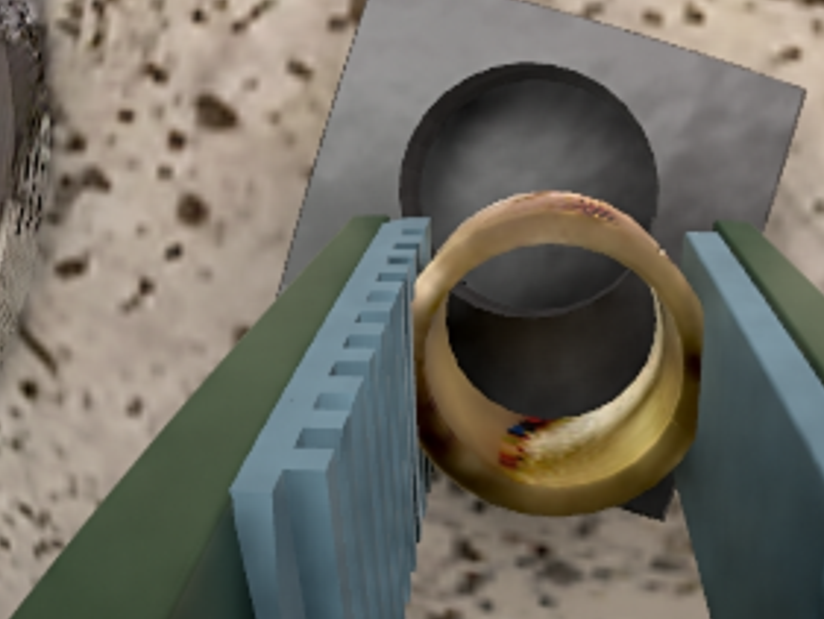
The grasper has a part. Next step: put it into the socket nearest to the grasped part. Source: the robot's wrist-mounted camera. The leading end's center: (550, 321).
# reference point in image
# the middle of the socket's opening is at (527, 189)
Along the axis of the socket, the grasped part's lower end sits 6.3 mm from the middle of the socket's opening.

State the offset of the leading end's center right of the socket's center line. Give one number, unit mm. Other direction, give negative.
3.0
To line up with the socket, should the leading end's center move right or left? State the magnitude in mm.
3.0 mm left
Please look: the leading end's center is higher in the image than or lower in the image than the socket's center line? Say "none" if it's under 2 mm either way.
Lower
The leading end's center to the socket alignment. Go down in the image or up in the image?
Up
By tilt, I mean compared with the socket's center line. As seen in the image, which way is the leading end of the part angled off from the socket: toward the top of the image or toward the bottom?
top
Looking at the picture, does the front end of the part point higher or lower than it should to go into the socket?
higher
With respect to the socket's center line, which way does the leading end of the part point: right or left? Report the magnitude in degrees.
5° left
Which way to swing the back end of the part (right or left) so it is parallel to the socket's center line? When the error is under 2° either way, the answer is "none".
Left
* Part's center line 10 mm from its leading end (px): (552, 347)
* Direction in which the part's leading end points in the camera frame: [0.01, -0.26, 0.97]
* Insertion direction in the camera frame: [0.09, -0.13, 0.99]
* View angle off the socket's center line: 6°
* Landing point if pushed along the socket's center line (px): (555, 316)
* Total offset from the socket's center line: 13.6 mm
